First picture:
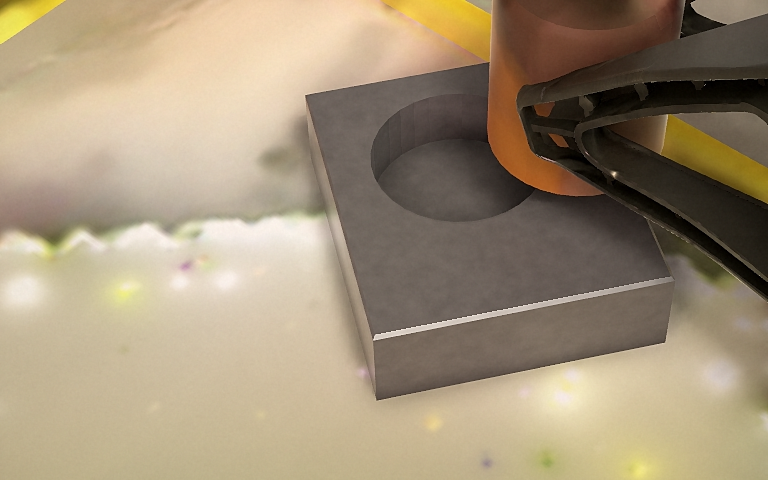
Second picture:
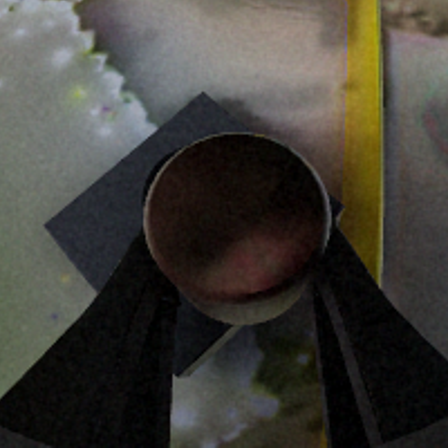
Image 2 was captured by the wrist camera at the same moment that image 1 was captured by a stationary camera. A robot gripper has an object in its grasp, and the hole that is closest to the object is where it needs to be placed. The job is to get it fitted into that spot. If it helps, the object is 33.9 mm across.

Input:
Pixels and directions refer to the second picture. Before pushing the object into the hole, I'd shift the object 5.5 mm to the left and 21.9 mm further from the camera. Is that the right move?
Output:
Yes. It's already straight, so go ahead.
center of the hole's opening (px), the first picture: (458, 155)
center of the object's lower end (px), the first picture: (575, 131)
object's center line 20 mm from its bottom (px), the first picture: (582, 54)
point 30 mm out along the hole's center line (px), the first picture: (459, 43)
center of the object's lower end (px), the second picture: (242, 258)
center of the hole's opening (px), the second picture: (202, 197)
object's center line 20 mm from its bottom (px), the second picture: (239, 238)
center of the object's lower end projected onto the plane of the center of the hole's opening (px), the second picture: (244, 265)
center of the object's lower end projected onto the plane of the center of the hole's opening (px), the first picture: (573, 157)
